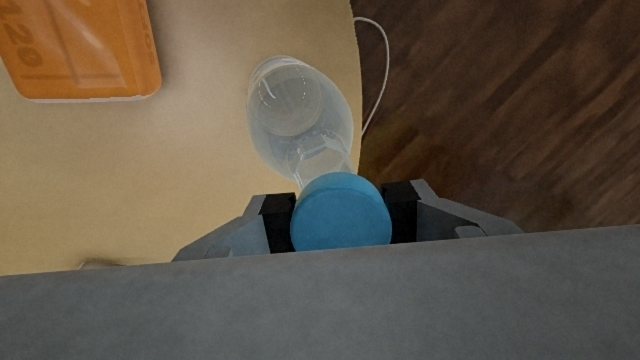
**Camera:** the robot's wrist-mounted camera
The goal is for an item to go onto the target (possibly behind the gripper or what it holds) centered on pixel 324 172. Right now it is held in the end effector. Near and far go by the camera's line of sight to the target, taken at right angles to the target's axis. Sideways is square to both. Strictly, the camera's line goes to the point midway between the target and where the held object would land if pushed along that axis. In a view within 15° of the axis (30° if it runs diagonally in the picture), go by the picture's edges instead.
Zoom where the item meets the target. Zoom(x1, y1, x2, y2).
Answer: zoom(250, 70, 450, 270)
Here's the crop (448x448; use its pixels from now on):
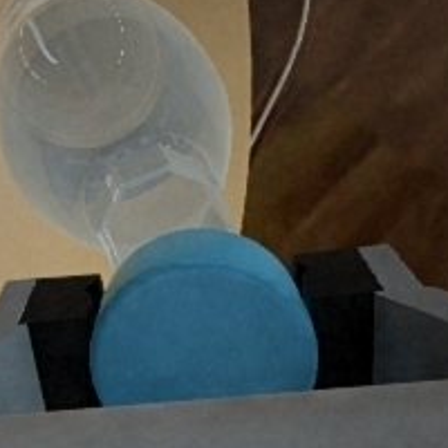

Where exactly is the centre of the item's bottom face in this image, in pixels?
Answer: (200, 321)

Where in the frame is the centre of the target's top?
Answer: (167, 230)

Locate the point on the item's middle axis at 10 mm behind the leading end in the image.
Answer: (202, 350)

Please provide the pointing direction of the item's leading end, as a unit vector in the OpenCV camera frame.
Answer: [0.04, -0.31, 0.95]

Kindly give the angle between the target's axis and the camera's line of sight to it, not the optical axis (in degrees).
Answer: 27

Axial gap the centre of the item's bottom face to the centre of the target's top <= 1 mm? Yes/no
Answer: No

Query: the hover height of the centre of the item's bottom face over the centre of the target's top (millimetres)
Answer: 23.7

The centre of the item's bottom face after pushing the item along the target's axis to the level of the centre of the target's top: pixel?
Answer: (167, 254)

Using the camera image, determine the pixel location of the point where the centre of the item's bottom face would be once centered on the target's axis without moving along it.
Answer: (200, 294)

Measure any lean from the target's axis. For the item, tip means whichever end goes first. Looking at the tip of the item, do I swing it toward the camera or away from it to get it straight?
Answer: Toward

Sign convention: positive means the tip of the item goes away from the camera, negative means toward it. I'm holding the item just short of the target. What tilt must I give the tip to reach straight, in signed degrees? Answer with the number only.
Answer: -13

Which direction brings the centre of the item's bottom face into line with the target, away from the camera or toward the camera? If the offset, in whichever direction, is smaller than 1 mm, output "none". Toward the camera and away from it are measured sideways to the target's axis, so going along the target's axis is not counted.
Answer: Toward

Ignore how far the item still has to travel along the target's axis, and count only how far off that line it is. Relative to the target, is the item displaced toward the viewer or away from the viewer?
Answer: Away from the viewer

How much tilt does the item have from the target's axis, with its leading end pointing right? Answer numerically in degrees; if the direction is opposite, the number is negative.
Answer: 9

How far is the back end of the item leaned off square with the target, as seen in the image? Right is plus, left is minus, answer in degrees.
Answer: -9°
